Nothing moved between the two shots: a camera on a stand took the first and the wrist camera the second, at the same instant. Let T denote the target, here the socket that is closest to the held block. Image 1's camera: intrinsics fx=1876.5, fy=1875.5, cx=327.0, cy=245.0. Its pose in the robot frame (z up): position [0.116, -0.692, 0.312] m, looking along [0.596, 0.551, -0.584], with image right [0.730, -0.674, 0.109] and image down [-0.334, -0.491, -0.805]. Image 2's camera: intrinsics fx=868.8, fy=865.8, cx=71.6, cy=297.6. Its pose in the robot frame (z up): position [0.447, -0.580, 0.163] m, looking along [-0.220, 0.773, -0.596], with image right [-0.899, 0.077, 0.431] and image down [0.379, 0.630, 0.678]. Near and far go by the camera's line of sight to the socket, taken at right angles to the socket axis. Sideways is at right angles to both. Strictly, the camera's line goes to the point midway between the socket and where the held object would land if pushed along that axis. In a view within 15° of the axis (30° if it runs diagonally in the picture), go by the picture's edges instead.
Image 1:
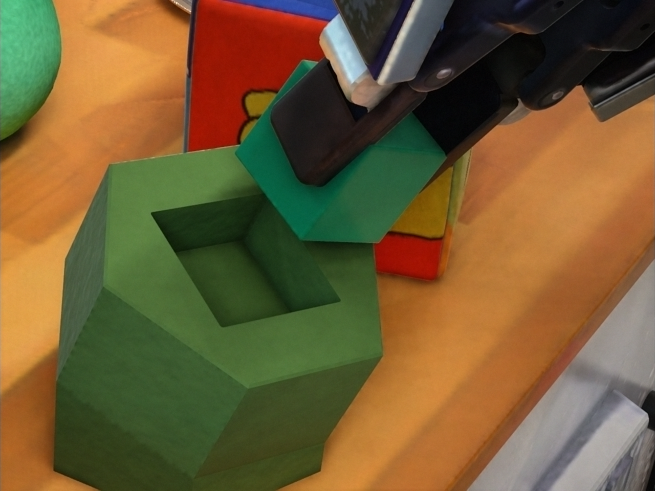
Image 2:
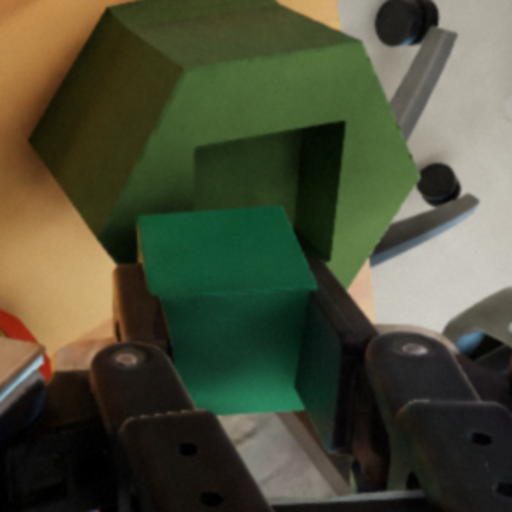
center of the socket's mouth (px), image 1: (246, 257)
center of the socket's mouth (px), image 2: (266, 208)

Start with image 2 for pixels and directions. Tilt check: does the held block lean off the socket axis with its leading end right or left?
right

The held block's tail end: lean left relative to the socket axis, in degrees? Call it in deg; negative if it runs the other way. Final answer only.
+14.0
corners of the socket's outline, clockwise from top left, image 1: (149, 212), (269, 192), (341, 301), (221, 327)
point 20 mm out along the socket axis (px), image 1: (279, 199)
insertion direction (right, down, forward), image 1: [-0.39, 0.65, 0.65]

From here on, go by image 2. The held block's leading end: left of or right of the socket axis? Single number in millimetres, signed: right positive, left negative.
-18.0

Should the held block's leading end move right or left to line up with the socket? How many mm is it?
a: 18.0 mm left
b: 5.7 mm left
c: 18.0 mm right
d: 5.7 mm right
c
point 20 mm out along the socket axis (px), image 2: (313, 248)

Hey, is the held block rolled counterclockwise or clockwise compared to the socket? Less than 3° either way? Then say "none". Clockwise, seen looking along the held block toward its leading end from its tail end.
none
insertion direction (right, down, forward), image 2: [-0.28, -0.49, 0.82]
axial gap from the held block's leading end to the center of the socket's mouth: 9.0 mm
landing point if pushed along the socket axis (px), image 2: (191, 250)
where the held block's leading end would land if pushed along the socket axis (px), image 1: (292, 224)
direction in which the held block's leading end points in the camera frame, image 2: [-0.02, -0.58, 0.82]
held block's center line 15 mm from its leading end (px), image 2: (219, 312)
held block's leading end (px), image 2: (207, 269)
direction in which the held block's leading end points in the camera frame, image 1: [-0.56, 0.71, 0.43]
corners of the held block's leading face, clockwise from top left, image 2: (136, 214), (282, 204), (273, 320), (140, 329)
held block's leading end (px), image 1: (306, 199)

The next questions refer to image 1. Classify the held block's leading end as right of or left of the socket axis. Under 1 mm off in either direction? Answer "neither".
right

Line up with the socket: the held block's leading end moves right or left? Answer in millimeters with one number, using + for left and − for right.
+5.5
